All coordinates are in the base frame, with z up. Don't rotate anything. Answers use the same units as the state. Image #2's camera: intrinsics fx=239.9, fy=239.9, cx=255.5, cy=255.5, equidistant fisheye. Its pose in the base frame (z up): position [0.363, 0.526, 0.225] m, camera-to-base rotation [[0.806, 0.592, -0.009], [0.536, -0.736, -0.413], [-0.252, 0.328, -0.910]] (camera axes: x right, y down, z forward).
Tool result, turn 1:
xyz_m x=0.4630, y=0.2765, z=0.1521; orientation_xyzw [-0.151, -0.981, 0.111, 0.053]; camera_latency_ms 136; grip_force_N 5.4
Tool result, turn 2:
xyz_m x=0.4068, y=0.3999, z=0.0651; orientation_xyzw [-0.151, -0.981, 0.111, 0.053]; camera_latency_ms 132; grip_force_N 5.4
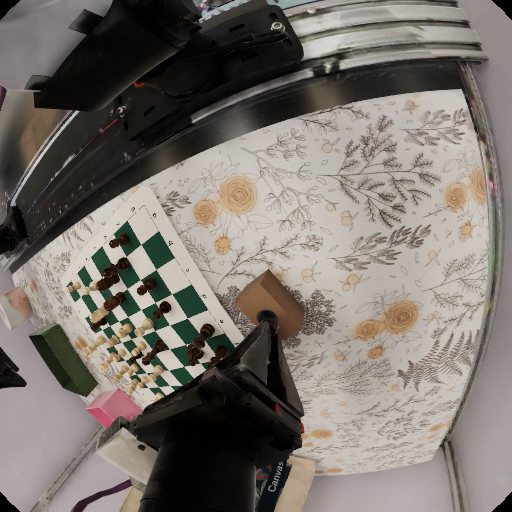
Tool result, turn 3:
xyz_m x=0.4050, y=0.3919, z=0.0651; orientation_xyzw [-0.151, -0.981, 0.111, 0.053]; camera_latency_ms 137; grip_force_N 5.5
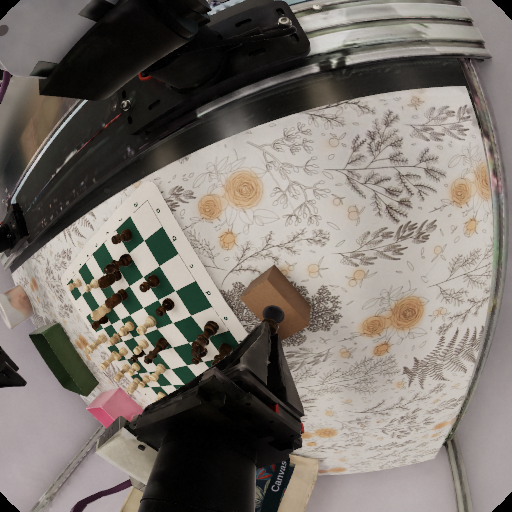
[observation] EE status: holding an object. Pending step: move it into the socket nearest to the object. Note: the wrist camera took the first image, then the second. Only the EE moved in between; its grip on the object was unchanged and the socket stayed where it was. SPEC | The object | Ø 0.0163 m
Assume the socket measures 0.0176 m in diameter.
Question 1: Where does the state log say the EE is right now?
x=0.4050, y=0.3919, z=0.0651

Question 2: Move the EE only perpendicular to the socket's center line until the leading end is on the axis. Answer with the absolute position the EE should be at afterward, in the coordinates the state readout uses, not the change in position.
x=0.4049, y=0.3921, z=0.0651

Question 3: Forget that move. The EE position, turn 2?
x=0.4068, y=0.3999, z=0.0651

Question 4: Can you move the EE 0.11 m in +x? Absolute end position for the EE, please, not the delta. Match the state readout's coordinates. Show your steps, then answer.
Now at x=0.4050, y=0.3919, z=0.0651
Move by x=0.1100, y=0.0000, z=0.0000
x: 0.4050 + 0.1100 = 0.5150
y: 0.3919 + 0.0000 = 0.3919
z: 0.0651 + 0.0000 = 0.0651
So: x=0.5150, y=0.3919, z=0.0651
